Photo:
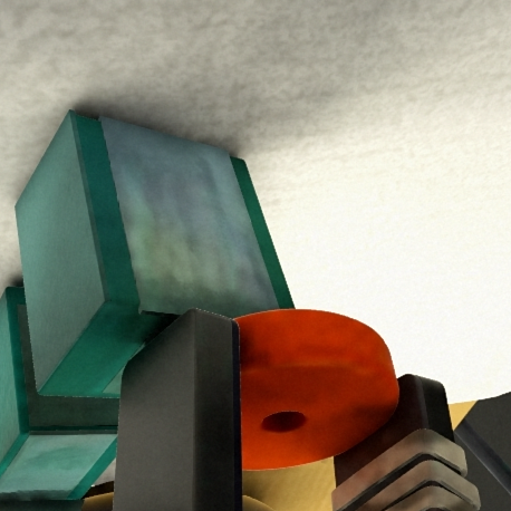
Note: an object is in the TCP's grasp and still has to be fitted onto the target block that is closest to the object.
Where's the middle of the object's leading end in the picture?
(276, 369)
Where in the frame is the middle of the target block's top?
(175, 363)
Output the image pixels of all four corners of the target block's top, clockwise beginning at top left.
(109, 305), (305, 328), (224, 407), (37, 401)
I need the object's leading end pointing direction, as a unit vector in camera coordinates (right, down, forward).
[-0.15, -0.78, 0.61]
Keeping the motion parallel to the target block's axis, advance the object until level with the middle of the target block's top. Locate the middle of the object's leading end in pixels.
(267, 340)
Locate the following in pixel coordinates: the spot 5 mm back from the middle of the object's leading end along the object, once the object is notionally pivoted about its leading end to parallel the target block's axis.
(284, 397)
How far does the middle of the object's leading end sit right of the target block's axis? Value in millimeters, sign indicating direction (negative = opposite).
15
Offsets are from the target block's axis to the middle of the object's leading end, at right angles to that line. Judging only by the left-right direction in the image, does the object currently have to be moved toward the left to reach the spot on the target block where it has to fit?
Yes
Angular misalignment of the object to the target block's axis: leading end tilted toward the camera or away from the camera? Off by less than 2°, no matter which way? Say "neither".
Away
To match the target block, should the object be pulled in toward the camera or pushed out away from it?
Pulled in
